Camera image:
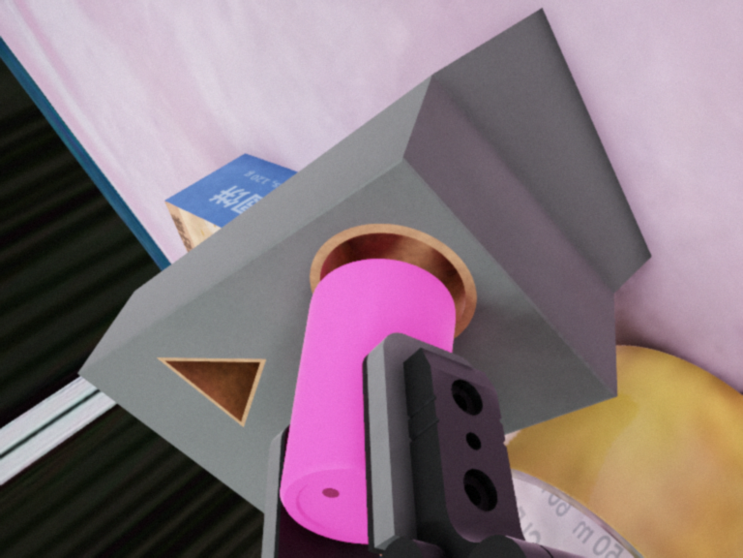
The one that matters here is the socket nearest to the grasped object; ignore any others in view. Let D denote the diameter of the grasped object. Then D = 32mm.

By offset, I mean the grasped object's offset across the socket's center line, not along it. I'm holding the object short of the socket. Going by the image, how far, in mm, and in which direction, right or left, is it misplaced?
0.6 mm, left
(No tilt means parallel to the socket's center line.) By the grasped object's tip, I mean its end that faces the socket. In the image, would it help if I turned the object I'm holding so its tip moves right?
Yes
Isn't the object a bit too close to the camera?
No
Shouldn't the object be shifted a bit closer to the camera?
Yes
